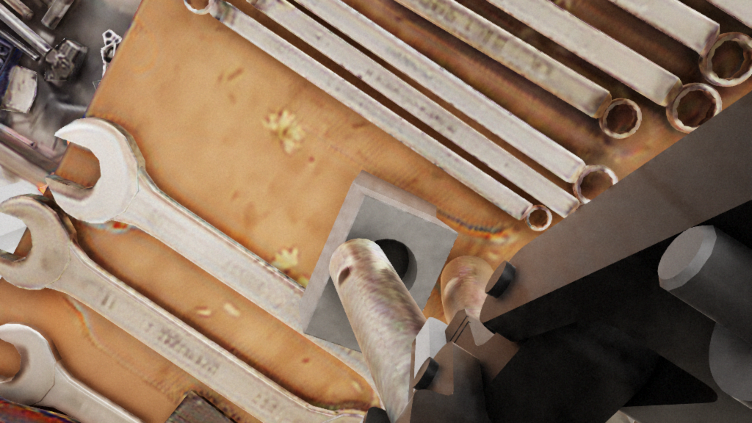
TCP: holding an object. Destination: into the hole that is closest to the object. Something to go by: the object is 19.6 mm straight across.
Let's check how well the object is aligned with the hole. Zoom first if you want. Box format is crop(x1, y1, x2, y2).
crop(180, 150, 440, 410)
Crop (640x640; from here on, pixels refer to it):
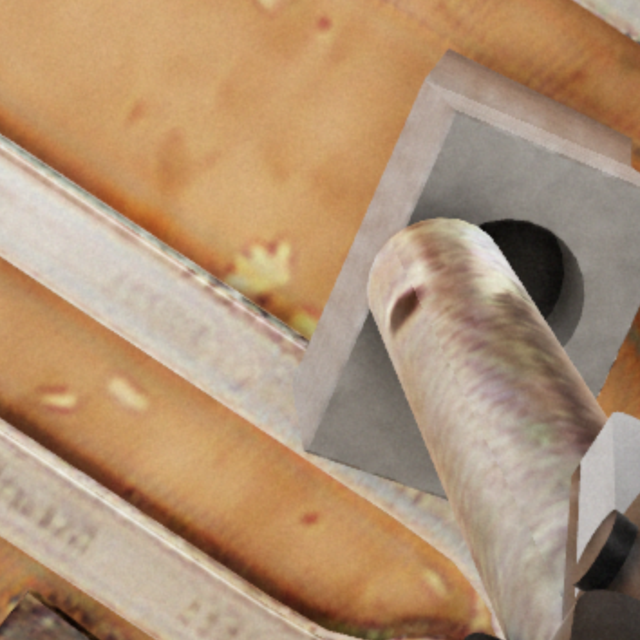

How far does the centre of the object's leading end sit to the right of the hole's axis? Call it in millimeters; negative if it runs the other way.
-11

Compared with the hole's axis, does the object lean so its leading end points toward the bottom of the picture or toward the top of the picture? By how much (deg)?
up, 6°

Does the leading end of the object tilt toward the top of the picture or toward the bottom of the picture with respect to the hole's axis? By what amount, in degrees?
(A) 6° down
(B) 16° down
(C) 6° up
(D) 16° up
C

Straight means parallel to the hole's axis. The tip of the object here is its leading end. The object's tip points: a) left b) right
a

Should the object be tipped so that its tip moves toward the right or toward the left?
Its tip should move toward the right.

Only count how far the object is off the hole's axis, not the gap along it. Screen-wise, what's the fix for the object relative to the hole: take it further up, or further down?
Take it further down on the screen.

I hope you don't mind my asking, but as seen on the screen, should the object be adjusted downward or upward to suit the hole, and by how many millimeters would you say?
Downward, 4 mm

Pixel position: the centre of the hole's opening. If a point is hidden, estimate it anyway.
(504, 299)

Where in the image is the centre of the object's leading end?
(437, 285)

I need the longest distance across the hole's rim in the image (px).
165 px

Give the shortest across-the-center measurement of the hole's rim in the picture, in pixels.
154 px

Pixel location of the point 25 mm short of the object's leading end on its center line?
(477, 362)

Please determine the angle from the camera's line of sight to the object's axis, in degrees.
25°

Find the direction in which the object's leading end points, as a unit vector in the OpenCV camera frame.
[-0.22, -0.29, 0.93]

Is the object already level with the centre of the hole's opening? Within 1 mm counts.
no

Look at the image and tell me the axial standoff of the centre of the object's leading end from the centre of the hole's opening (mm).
5 mm

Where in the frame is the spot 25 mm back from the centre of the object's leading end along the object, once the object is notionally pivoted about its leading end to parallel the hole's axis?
(471, 344)

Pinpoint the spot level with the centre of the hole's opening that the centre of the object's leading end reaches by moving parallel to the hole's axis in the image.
(431, 274)
